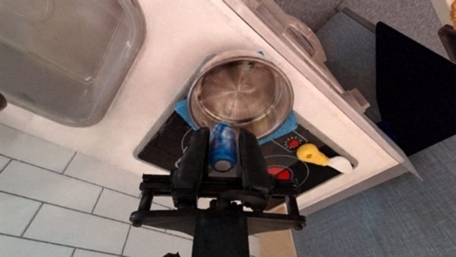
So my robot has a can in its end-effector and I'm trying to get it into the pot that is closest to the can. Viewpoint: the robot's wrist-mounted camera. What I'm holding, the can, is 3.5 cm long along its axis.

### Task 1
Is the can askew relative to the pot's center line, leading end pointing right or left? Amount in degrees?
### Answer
0 degrees
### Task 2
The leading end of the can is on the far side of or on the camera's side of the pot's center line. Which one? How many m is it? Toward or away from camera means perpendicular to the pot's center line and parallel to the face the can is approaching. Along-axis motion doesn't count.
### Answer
0.0052 m to the far side
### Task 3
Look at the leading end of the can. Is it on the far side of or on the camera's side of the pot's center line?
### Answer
Far side
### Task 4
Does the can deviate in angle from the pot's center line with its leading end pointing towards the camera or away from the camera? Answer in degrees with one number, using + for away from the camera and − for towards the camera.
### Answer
-1
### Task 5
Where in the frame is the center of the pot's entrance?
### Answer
(239, 107)
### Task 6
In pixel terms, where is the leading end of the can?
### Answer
(222, 132)
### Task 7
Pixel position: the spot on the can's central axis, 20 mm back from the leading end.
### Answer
(222, 150)
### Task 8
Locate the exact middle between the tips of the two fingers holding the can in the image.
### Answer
(223, 137)
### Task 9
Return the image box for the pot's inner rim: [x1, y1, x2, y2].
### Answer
[189, 60, 290, 141]
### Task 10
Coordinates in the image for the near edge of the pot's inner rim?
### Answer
(239, 60)
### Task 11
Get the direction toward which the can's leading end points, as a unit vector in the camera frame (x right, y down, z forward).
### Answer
[-0.01, -0.69, 0.72]
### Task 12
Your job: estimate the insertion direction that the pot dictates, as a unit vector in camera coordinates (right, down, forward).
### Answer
[-0.02, -0.68, 0.73]
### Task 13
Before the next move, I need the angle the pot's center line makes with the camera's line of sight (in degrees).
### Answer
38
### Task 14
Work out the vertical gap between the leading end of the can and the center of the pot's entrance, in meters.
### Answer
0.0262
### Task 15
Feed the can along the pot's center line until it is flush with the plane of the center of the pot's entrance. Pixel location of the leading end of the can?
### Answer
(222, 112)
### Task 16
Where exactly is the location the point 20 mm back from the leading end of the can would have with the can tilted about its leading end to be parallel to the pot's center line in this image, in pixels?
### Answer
(222, 150)
